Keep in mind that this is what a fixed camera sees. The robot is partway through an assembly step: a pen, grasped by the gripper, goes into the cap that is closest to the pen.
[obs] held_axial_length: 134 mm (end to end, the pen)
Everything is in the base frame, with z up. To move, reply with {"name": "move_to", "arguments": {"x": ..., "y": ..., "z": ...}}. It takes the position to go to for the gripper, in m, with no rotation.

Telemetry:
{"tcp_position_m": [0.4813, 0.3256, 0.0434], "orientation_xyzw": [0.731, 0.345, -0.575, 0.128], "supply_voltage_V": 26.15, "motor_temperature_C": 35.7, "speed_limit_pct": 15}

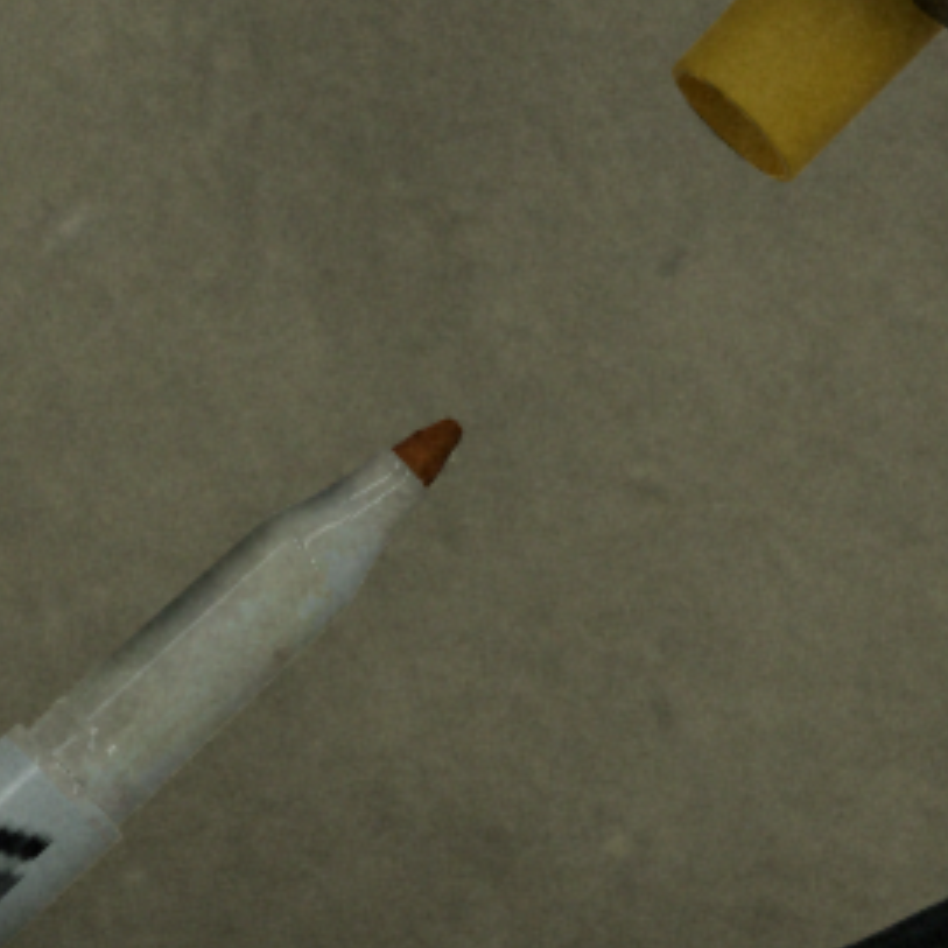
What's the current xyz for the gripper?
[0.4813, 0.3256, 0.0434]
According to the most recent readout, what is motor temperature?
35.7 C
